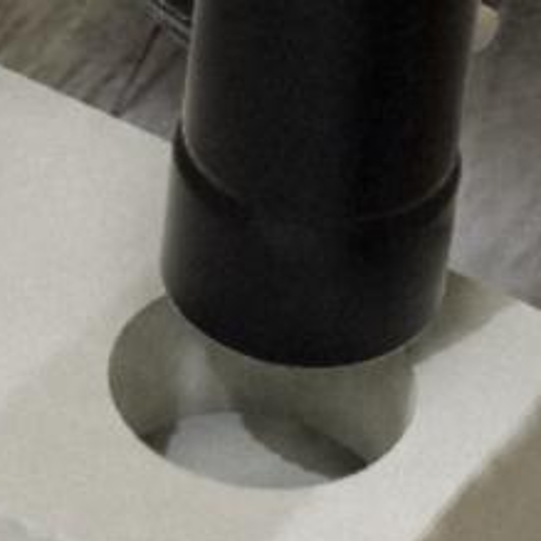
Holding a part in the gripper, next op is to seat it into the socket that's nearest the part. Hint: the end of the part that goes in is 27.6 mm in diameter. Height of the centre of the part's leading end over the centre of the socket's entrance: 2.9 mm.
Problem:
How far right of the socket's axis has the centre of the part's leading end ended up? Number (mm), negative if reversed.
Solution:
2.5
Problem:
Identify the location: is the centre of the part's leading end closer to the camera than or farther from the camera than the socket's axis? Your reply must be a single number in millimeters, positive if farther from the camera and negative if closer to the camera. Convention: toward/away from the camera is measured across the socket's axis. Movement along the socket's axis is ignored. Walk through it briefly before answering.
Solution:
Bottom at (301, 275), socket at (262, 381)
Gap along the axis ≈ 2.9 mm
Pushed straight in, it lands at (298, 297)
Its miss has a component of 87.1 px farther from the camera
Scale that way ≈ 7.01 px/mm
Offset = 87.1 / 7.01 = 12.4 mm
=> 12.4
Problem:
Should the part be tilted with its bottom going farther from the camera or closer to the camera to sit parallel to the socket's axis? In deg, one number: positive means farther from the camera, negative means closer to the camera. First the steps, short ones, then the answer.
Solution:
Bottom at (301, 275)
30 mm back along its center line: (332, 35)
If it were straight, that would be at (330, 36)
The difference has a component of 1.8 px farther from the camera
At about 6.86 px/mm, that's 1.8 / 6.86 = 0.3 mm
Its top leans asin(0.3 / 30) = 1° that way, so its bottom points closer to the camera
=> 1
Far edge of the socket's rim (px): (275, 278)
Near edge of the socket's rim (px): (249, 487)
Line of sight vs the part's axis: 49°
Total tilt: 1°
